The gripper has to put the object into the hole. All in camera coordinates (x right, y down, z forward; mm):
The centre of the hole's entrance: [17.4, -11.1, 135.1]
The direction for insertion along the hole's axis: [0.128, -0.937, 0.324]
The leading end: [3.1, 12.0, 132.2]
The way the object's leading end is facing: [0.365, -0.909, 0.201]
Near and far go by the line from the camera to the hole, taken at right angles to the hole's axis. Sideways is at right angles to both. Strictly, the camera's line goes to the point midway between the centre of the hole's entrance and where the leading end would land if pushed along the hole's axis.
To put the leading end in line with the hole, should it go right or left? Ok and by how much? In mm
Right, 11.4 mm

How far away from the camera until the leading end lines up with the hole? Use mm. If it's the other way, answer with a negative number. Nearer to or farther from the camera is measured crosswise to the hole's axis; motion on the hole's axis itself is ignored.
-4.4

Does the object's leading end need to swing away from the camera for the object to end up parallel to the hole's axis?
Yes

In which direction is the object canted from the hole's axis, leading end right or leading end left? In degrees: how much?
Right, 14°
